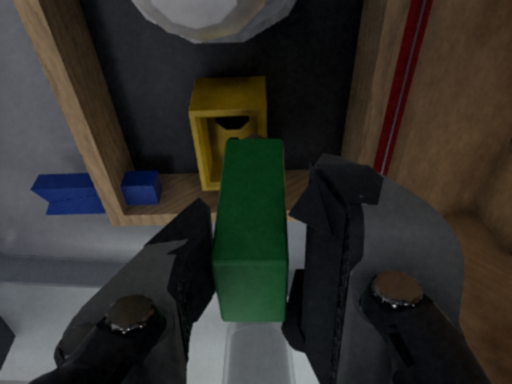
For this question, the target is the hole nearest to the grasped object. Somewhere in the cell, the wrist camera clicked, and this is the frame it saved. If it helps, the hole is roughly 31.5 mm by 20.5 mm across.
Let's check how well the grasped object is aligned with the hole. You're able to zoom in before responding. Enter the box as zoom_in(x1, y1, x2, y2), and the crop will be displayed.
zoom_in(100, 90, 370, 360)
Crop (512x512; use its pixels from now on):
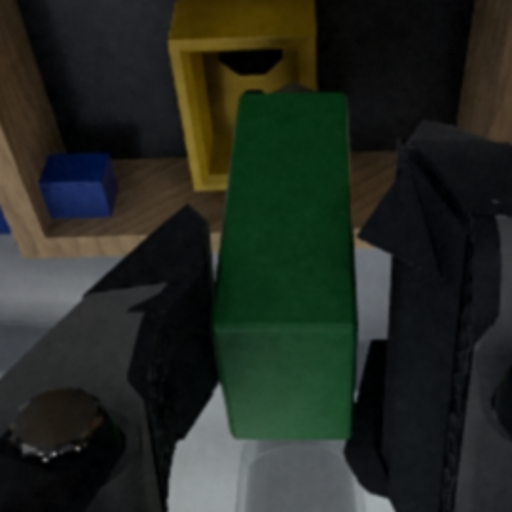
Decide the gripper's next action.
Move the grasped object 8.9 mm left and 2.7 mm farther from the camera. Then guide it straight in.
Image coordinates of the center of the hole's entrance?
(249, 120)
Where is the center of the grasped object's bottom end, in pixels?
(295, 127)
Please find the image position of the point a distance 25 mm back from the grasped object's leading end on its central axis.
(292, 222)
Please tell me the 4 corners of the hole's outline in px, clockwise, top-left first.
(182, 51), (303, 47), (308, 180), (203, 183)
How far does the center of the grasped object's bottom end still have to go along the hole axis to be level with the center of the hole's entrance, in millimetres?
5.0 mm
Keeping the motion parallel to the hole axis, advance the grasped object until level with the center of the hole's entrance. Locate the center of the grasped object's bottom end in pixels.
(295, 111)
